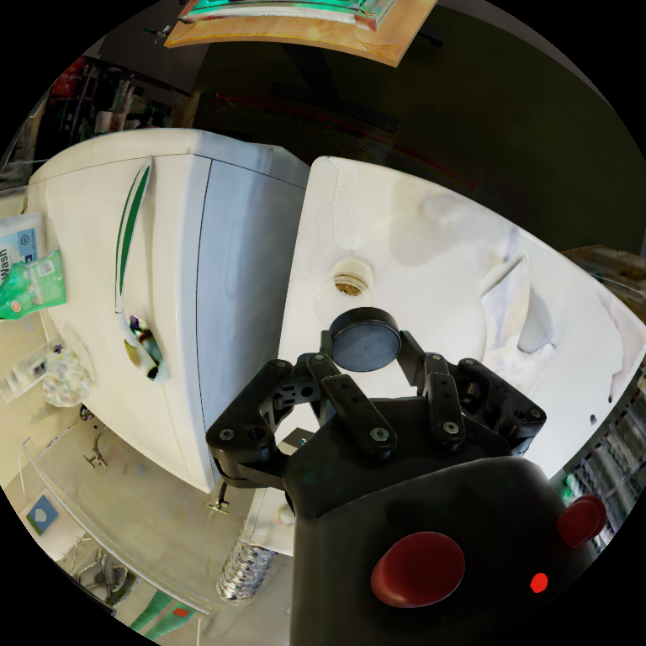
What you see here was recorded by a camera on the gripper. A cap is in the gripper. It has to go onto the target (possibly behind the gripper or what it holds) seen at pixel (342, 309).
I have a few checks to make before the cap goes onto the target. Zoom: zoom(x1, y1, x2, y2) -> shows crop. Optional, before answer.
zoom(280, 250, 460, 430)
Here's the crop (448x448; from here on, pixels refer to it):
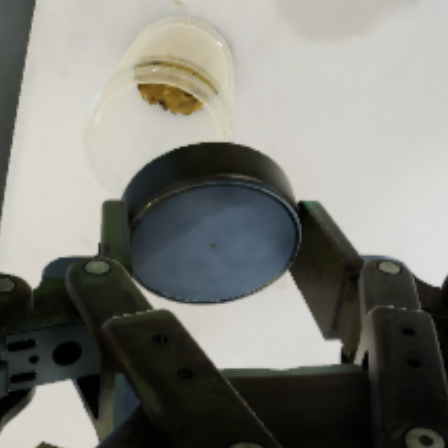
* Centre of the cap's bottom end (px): [207, 212]
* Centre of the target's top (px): [154, 147]
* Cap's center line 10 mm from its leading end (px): [211, 237]
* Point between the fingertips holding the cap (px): [208, 227]
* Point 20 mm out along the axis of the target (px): [144, 173]
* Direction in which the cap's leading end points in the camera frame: [0.01, -0.65, 0.76]
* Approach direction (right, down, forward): [0.21, -0.39, 0.90]
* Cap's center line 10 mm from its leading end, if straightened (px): [205, 228]
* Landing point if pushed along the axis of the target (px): [209, 193]

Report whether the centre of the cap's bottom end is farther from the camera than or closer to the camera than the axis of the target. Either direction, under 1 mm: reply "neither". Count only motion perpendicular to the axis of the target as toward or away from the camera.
Farther

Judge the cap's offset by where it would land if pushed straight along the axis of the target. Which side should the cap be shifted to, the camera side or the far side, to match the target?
The camera side, 10.1 mm.

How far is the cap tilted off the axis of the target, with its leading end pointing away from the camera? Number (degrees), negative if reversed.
-15

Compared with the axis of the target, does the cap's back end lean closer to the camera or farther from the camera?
Farther

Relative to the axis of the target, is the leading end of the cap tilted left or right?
Left

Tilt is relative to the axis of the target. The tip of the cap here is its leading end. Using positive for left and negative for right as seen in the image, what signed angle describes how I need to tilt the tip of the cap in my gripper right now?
-14°
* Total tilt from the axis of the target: 20 degrees
